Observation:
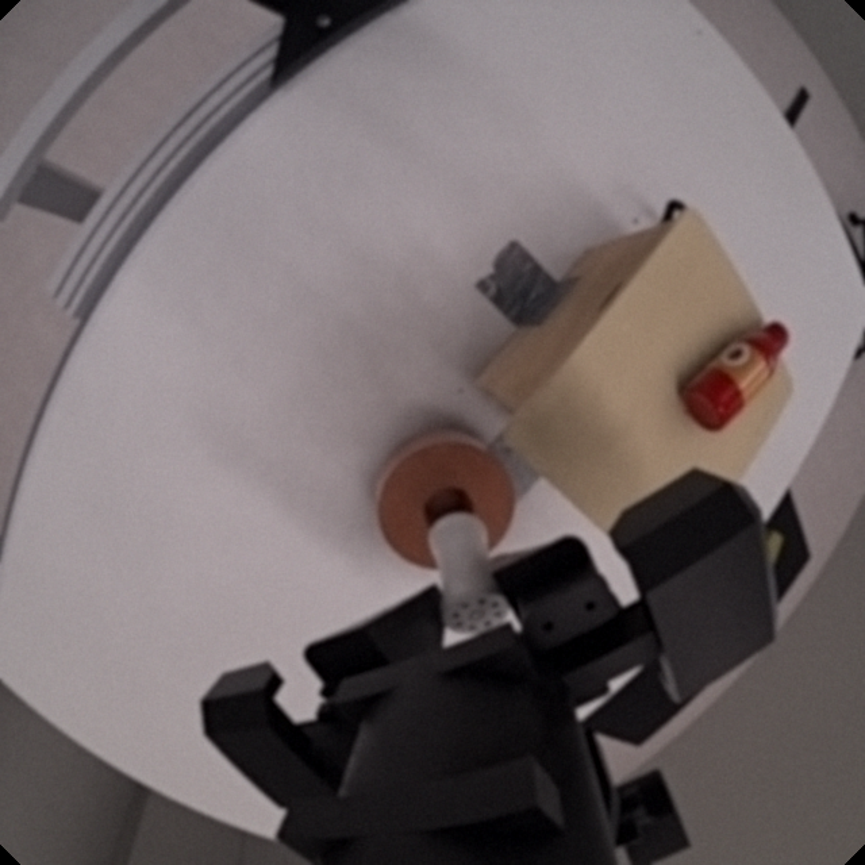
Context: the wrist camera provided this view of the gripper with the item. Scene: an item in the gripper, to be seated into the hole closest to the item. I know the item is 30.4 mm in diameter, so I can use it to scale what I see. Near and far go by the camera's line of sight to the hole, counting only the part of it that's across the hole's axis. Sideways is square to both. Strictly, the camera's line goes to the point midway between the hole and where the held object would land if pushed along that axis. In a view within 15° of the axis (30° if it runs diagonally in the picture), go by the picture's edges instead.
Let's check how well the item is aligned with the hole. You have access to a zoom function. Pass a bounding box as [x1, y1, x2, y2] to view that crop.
[350, 460, 580, 690]
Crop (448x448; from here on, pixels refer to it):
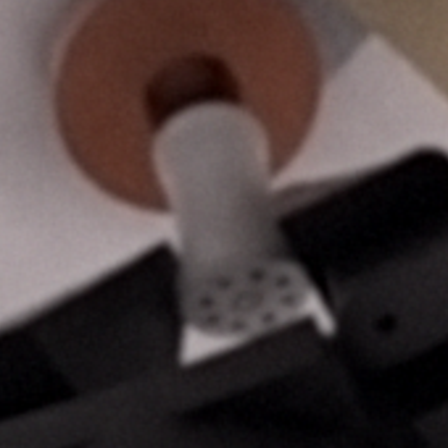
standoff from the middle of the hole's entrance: 35.3 mm
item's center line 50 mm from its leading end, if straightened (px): [255, 245]

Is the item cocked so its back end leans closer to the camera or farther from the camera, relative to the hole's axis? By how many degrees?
farther, 12°

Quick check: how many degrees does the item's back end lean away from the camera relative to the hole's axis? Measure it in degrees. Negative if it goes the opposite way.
+12
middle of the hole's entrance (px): [192, 99]
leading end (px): [208, 144]
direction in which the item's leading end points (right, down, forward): [-0.11, -0.45, 0.89]

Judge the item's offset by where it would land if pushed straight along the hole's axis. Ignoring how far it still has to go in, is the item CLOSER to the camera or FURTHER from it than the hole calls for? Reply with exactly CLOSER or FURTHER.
CLOSER

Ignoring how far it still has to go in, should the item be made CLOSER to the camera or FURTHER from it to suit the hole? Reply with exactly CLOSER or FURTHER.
FURTHER
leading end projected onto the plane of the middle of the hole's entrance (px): [185, 94]

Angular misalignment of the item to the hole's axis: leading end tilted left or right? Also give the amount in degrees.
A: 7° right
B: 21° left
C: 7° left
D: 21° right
A

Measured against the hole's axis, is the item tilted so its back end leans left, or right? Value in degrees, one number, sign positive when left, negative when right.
+7

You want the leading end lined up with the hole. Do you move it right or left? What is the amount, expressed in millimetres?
right, 1.3 mm
